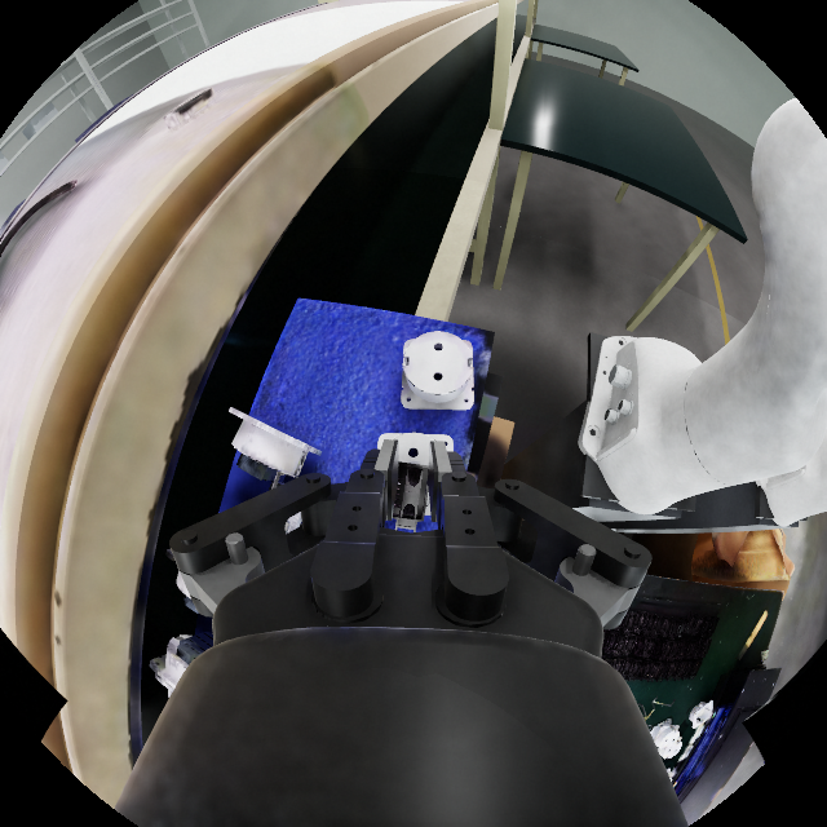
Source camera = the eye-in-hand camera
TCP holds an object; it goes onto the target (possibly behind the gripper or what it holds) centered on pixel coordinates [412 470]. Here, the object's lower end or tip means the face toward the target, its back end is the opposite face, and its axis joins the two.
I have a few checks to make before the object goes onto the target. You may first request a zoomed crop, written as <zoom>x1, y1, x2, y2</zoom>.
<zoom>270, 360, 520, 610</zoom>
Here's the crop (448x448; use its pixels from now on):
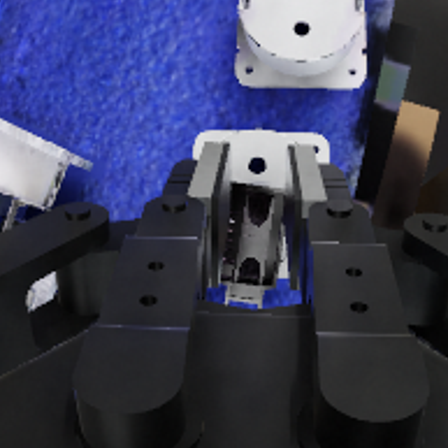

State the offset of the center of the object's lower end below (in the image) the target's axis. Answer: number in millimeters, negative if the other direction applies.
+12.6

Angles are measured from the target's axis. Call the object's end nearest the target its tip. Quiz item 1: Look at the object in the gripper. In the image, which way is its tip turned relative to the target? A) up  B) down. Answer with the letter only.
A

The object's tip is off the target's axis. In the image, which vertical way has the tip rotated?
Up
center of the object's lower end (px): (250, 238)
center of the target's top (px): (255, 197)
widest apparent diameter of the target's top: 141 px
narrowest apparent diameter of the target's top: 136 px
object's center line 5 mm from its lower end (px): (250, 242)
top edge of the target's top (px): (255, 128)
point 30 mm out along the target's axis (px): (248, 181)
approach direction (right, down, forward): [0.06, 0.29, 0.95]
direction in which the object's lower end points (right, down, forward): [0.01, -0.03, 1.00]
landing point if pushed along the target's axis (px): (252, 239)
